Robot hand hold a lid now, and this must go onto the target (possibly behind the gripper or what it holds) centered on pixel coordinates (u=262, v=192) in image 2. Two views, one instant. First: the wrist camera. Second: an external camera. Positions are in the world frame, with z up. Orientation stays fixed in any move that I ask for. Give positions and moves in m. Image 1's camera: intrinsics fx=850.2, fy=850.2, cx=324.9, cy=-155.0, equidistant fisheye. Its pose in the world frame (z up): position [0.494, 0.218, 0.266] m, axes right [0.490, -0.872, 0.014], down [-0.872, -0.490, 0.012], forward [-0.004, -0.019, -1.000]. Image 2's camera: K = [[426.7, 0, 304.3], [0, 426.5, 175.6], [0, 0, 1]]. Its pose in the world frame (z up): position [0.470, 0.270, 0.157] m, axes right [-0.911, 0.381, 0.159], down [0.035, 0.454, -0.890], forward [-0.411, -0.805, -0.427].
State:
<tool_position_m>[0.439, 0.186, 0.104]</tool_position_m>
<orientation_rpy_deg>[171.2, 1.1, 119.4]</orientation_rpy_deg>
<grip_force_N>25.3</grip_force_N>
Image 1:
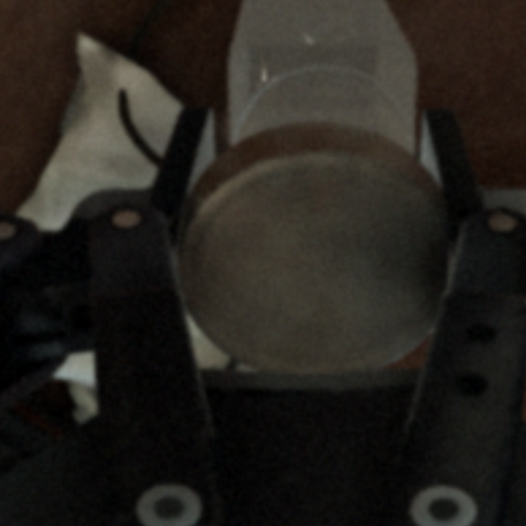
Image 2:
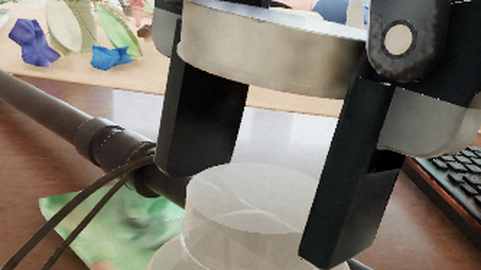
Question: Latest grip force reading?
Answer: 25.3 N

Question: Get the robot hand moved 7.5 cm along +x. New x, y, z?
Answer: [0.514, 0.186, 0.104]

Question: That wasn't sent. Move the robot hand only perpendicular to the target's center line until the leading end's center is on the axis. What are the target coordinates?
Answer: [0.440, 0.184, 0.104]
